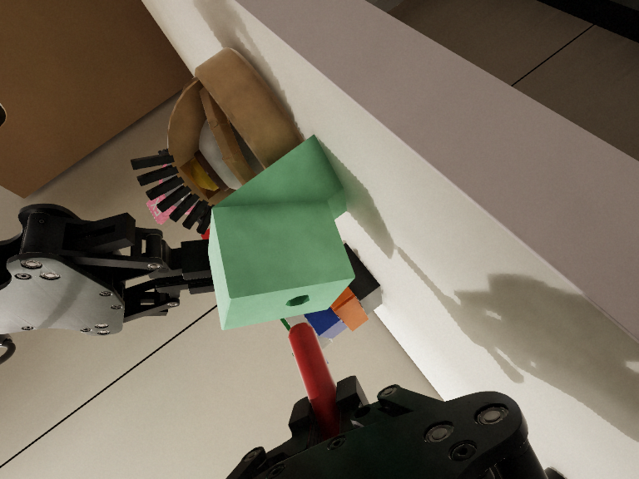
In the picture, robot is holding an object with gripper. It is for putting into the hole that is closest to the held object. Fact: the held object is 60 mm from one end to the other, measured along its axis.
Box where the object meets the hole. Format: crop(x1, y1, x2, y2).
crop(210, 290, 360, 440)
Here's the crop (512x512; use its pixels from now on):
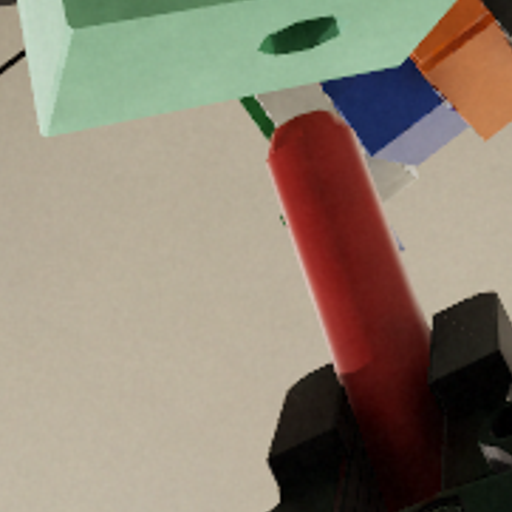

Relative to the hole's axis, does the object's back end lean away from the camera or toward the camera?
Toward

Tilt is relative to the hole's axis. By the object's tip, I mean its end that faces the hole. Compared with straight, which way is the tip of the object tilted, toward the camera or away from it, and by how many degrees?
Away from the camera, 4°
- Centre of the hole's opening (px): [303, 36]
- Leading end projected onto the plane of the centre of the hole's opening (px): [279, 43]
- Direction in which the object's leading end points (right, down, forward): [-0.36, -0.80, 0.48]

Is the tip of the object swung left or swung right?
It's swung left.

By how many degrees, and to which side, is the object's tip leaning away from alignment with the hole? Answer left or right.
4 degrees, left
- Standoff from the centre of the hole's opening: 10 mm
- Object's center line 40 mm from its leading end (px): [433, 489]

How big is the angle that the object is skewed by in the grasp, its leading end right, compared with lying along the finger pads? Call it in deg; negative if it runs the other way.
1
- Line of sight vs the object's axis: 72°
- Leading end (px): [301, 123]
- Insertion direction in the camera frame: [-0.29, -0.85, 0.44]
